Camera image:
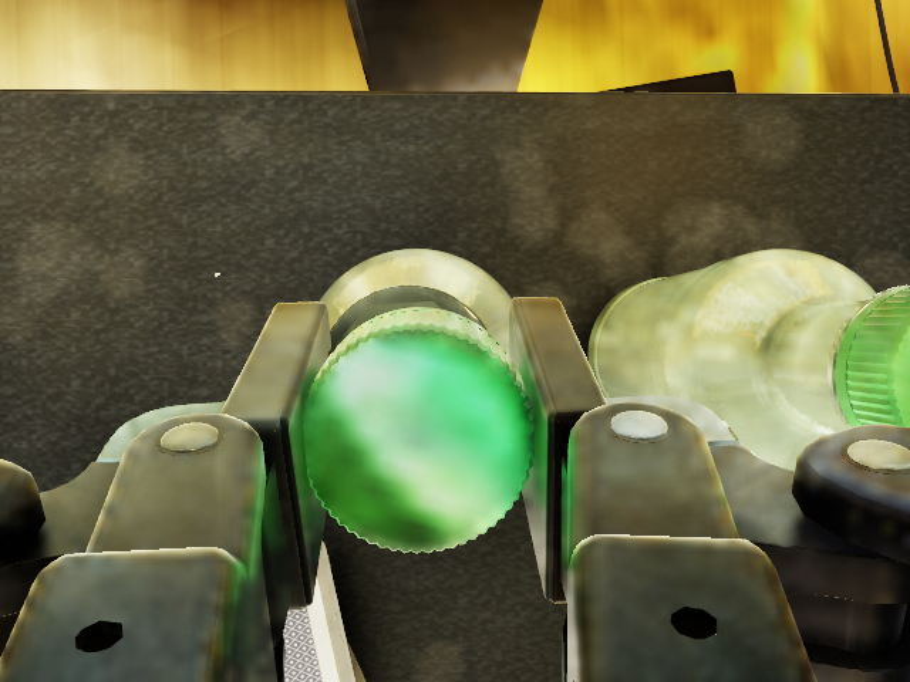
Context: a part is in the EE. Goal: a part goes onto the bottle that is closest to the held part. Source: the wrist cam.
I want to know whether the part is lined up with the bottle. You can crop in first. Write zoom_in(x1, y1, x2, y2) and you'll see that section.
zoom_in(260, 220, 630, 590)
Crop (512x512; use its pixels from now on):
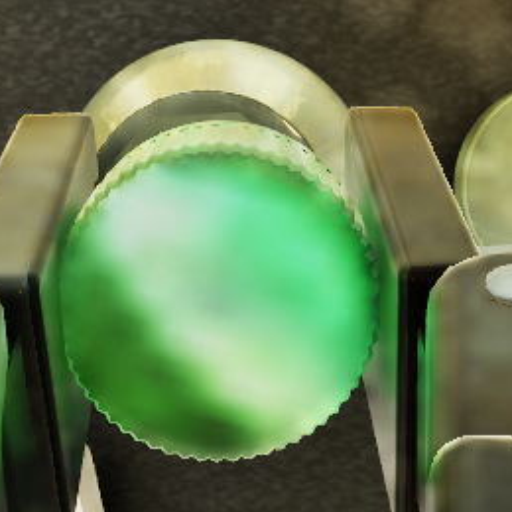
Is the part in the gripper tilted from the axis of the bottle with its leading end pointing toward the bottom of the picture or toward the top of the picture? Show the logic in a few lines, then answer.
Leading end at (222, 263)
10 mm back along its center line: (219, 291)
If it were straight, that would be at (220, 273)
The difference has a component of 17.6 px toward the bottom of the picture
At about 12.13 px/mm, that's 17.6 / 12.13 = 1.5 mm
Its back end leans asin(1.5 / 10) = 9° that way, so its leading end points toward the top of the picture
=> up
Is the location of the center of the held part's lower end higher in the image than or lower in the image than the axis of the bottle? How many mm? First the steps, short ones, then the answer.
Leading end at (222, 263), bottle at (202, 220)
Gap along the axis ≈ 3.5 mm
Pushed straight on, it lands at (222, 260)
Its miss has a component of 39.9 px toward the bottom of the picture
Scale that way ≈ 10.71 px/mm
Offset = 39.9 / 10.71 = 3.7 mm
=> 3.7 mm lower
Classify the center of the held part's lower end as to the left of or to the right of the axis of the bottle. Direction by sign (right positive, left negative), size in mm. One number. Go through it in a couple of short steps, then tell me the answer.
Leading end at (222, 263), bottle at (202, 220)
Gap along the axis ≈ 3.5 mm
Pushed straight on, it lands at (222, 260)
Its miss has a component of 20.5 px right
Scale that way ≈ 10.73 px/mm
Offset = 20.5 / 10.73 = 1.9 mm
=> 1.9
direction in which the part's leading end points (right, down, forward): [-0.02, -0.15, 0.99]
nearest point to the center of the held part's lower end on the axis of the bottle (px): (200, 222)
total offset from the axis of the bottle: 4.2 mm
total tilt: 8°
